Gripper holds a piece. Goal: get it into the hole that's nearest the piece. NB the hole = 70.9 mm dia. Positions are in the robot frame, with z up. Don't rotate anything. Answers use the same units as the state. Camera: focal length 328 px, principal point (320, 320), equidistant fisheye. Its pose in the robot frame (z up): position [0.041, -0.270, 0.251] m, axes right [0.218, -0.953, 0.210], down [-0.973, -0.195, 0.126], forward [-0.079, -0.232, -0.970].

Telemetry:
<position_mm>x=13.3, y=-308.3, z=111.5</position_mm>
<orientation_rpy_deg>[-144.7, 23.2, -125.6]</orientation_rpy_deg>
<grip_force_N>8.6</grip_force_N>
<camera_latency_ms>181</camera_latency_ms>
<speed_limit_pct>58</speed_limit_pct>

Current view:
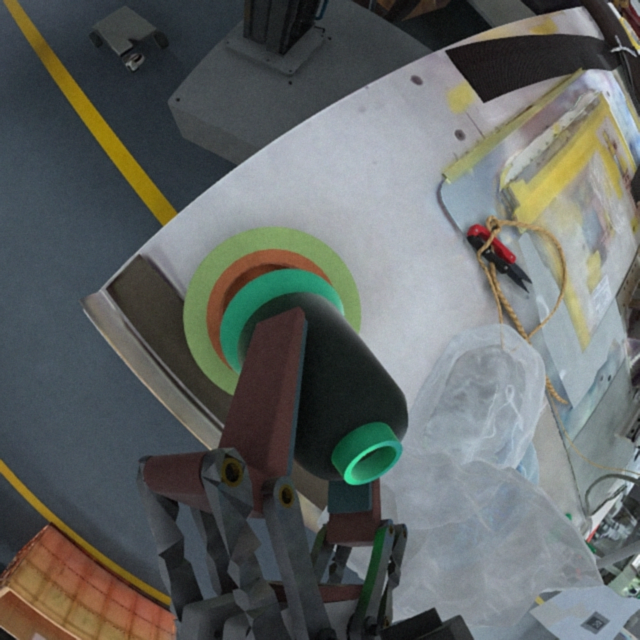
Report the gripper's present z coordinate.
111.5 mm
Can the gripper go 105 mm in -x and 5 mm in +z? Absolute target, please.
x=-91.7, y=-308.3, z=116.5
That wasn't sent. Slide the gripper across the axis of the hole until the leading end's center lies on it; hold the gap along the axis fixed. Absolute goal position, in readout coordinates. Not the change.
x=15.6, y=-304.7, z=111.5
